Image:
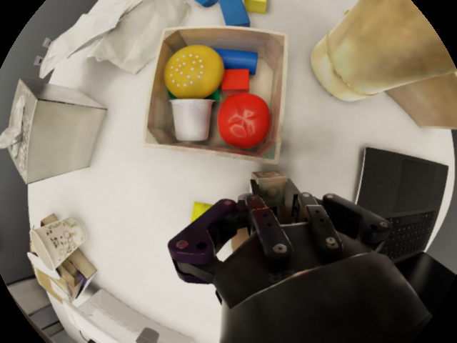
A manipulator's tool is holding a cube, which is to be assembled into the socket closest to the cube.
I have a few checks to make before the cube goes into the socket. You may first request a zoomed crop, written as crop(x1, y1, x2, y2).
crop(200, 160, 300, 260)
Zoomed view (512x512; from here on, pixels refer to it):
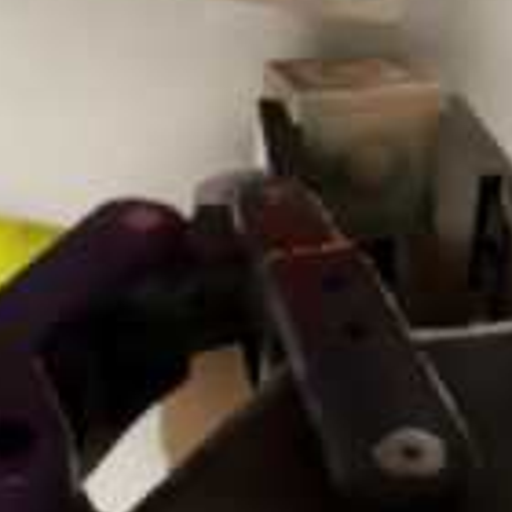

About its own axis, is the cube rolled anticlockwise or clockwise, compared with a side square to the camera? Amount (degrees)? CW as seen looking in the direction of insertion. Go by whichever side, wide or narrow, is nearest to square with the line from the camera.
17 degrees anticlockwise

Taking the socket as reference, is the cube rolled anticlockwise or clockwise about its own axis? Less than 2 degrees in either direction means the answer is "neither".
anticlockwise

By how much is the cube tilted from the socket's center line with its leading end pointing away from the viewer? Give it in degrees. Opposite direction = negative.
1

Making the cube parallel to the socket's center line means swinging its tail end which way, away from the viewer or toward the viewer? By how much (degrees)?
1 degree away

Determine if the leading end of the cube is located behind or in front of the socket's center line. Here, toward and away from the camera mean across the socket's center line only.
behind

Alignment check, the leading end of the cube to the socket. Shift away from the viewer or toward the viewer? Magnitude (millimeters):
8.0 mm toward

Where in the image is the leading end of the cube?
[348, 213]

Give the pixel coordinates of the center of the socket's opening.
[333, 258]

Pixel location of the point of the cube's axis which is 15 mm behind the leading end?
[349, 141]

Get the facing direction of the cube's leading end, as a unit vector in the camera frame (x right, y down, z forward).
[0.04, 0.98, 0.19]

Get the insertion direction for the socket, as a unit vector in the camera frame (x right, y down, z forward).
[0.04, 0.98, 0.18]

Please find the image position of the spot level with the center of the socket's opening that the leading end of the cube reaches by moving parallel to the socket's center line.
[347, 242]

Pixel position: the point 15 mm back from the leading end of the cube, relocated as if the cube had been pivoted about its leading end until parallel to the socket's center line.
[349, 140]
